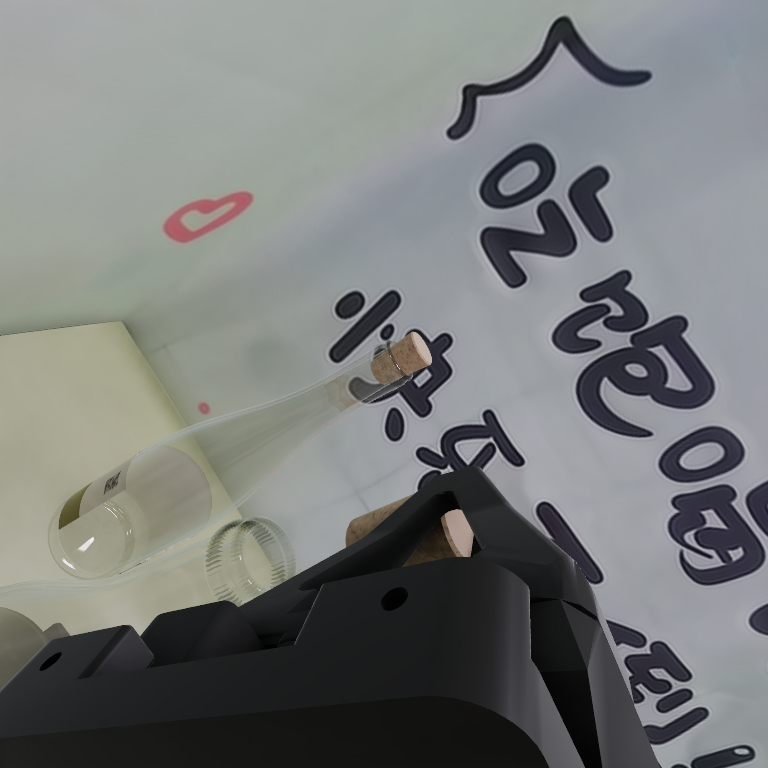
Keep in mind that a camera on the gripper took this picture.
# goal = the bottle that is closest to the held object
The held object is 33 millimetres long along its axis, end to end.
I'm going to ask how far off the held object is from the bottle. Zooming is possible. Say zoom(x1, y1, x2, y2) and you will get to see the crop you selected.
zoom(170, 448, 490, 768)
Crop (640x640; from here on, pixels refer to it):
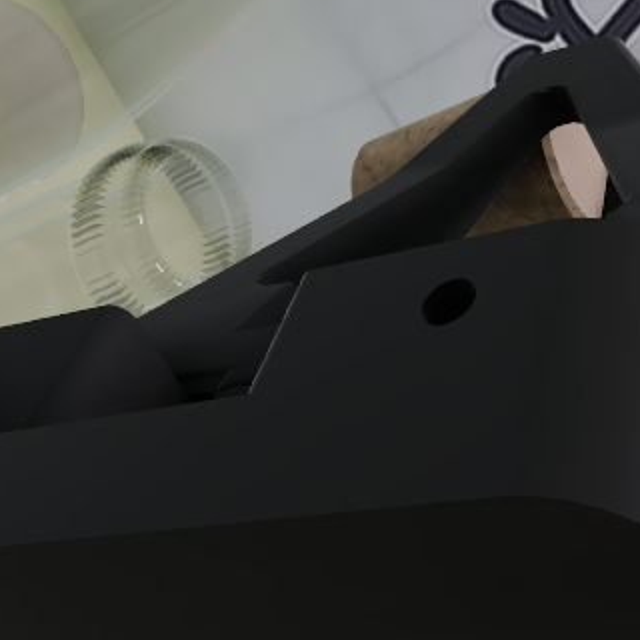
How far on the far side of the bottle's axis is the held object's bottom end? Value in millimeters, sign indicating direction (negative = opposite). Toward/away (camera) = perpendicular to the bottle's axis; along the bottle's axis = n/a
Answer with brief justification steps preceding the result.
Leading end at (379, 197), bottle at (200, 215)
Gap along the axis ≈ 33.9 mm
Pushed straight in, it lands at (214, 269)
Its miss has a component of 5.7 px closer to the camera
Scale that way ≈ 4.12 px/mm
Offset = 5.7 / 4.12 = 1.4 mm
Final answer: -1.4
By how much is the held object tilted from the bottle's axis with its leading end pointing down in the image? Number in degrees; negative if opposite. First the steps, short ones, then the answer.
Leading end at (379, 197)
30 mm back along its center line: (558, 150)
If it were straight, that would be at (550, 123)
The difference has a component of 27.6 px down in the image
At about 7.43 px/mm, that's 27.6 / 7.43 = 3.7 mm
Its rear end leans asin(3.7 / 30) = 7° that way, so its leading end points up in the image
Final answer: -7
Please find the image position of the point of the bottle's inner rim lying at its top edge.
(178, 151)
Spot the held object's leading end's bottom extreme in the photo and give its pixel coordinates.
(396, 253)
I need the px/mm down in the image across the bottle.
6.2
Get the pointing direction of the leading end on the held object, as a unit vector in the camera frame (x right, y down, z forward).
[-0.85, 0.35, 0.40]
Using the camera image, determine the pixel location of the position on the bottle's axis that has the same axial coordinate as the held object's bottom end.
(362, 140)
